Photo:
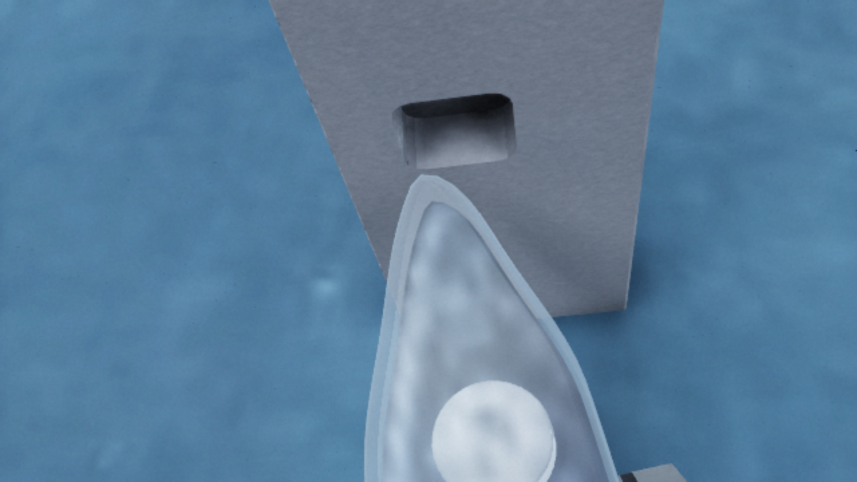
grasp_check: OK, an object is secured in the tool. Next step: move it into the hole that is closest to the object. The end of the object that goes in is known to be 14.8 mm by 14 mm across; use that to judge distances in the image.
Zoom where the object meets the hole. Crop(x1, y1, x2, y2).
crop(220, 12, 690, 482)
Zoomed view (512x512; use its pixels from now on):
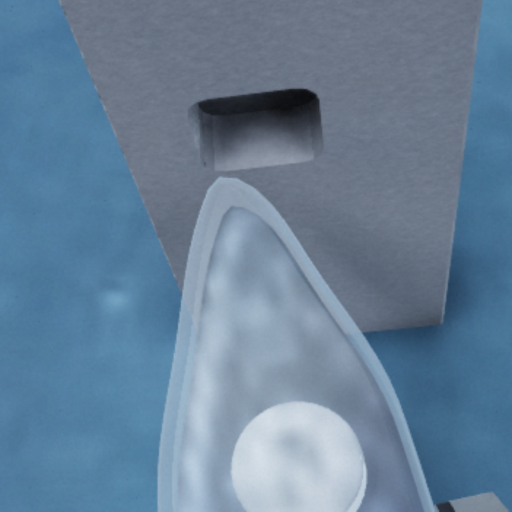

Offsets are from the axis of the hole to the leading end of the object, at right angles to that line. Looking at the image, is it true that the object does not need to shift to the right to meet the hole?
No

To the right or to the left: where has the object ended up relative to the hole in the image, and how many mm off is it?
To the left, 4.6 mm

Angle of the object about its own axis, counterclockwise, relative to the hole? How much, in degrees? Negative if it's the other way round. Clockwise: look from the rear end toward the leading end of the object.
+4

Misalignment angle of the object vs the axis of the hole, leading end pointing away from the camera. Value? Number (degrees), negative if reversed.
-1

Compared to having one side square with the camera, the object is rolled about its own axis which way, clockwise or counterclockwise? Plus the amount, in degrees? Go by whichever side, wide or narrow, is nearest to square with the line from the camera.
Counterclockwise, 6°

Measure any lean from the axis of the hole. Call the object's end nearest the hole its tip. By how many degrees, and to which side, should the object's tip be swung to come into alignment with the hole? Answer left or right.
7 degrees, right

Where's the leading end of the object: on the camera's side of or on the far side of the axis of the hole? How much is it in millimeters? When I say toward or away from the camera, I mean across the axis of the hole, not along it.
Far side, 3.0 mm

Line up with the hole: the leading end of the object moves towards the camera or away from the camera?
Towards

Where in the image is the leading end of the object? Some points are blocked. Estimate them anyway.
(230, 193)

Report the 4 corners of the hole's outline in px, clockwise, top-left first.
(182, 102), (317, 85), (325, 159), (204, 173)

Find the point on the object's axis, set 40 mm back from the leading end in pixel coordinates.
(280, 450)

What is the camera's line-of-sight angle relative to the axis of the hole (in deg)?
54°

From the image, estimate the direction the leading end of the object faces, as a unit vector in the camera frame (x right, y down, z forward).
[-0.16, -0.86, 0.48]

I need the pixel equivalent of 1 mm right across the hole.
6.6

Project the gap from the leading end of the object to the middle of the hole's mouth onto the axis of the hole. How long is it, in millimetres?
8.7 mm

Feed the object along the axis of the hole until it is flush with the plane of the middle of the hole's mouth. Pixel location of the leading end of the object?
(228, 145)
